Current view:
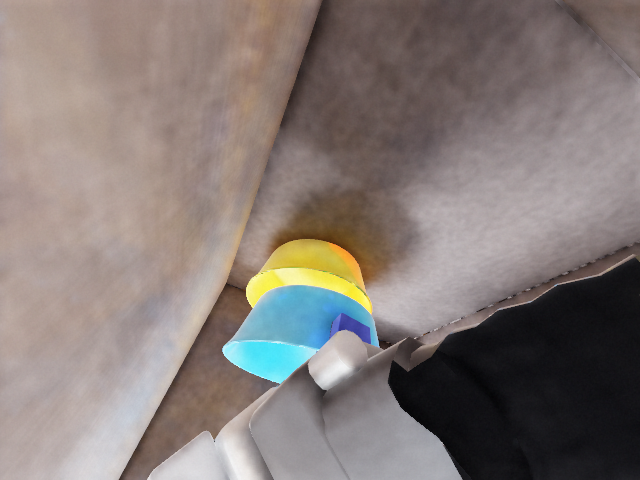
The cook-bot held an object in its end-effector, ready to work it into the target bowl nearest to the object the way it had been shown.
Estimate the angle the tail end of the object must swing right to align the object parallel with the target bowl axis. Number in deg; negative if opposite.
3
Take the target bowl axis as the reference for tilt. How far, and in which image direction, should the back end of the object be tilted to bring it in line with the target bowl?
3° to the right
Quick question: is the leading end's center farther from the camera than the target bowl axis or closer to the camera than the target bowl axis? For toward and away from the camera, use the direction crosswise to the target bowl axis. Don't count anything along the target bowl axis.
closer
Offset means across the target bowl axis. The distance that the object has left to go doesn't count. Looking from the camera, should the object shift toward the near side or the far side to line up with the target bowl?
Far side
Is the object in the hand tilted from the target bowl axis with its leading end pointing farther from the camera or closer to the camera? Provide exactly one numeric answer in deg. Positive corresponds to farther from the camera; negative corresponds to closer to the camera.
-3
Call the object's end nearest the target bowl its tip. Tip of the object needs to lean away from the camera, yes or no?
Yes
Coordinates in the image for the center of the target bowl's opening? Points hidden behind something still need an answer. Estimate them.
(307, 306)
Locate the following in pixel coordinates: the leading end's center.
(315, 314)
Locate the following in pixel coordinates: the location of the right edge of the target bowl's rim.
(367, 316)
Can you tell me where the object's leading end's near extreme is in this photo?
(321, 285)
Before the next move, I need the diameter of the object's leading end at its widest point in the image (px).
111 px
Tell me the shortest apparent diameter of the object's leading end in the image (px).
50 px
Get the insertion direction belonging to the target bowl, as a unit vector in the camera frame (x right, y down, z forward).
[0.13, -0.68, 0.72]
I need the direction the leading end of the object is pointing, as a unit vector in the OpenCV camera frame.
[0.18, -0.71, 0.68]
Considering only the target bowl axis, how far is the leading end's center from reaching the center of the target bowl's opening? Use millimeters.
14 mm
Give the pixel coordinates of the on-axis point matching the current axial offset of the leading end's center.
(305, 320)
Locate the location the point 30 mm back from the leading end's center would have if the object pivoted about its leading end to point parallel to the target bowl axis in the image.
(310, 351)
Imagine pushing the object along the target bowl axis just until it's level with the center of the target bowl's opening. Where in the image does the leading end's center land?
(317, 299)
